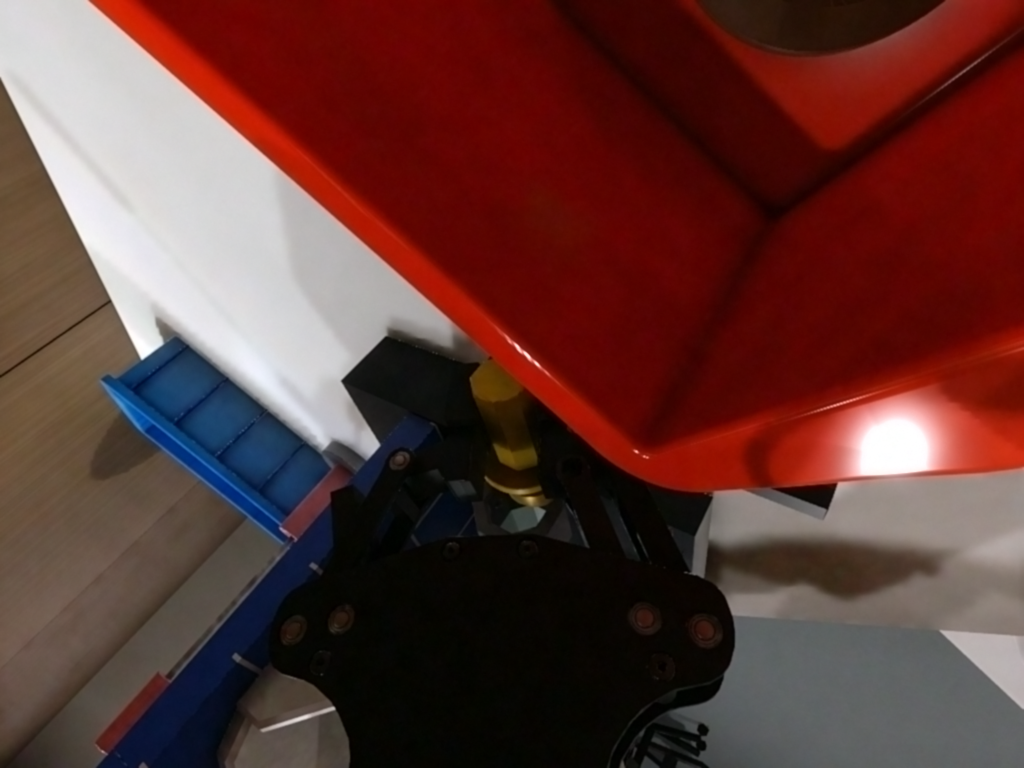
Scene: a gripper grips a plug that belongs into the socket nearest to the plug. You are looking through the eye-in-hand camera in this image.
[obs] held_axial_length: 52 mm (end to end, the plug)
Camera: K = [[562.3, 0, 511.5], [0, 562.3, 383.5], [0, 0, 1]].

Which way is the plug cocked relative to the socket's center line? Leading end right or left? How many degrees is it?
1.1° right

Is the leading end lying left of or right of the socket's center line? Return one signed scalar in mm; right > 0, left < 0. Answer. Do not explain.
+7.8

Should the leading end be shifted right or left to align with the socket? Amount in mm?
7.8 mm left
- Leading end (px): x=537, y=486
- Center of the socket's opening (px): x=517, y=502
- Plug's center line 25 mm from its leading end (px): x=521, y=440
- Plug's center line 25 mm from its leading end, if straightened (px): x=522, y=439
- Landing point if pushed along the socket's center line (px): x=540, y=497
